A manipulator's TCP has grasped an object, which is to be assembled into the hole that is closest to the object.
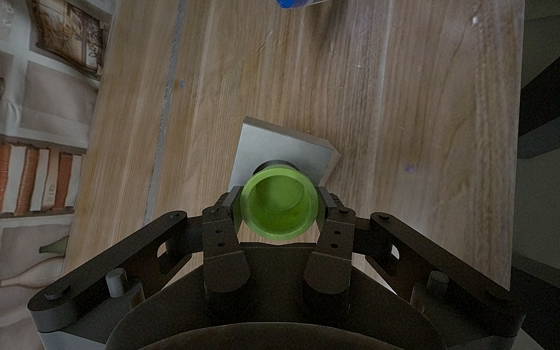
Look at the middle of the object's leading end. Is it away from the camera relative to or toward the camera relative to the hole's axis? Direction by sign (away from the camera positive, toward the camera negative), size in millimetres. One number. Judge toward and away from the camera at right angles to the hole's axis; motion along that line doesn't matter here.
0
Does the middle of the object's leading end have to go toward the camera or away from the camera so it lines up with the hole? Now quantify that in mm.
0 mm
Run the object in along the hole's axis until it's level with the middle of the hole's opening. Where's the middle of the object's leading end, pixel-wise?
x=279, y=184
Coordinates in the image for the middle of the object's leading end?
x=279, y=187
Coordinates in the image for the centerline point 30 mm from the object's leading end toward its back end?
x=279, y=203
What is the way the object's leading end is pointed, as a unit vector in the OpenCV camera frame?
[0.00, -0.28, 0.96]
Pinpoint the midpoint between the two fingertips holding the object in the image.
x=279, y=200
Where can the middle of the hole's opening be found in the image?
x=277, y=184
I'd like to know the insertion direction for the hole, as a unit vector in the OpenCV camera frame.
[-0.02, -0.44, 0.90]
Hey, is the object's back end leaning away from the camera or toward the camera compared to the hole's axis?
Toward
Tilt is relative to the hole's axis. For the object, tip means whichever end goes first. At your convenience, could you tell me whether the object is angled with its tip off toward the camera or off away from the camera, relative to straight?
Away
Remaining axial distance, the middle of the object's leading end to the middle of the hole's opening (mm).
6 mm
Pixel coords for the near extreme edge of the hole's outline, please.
x=276, y=159
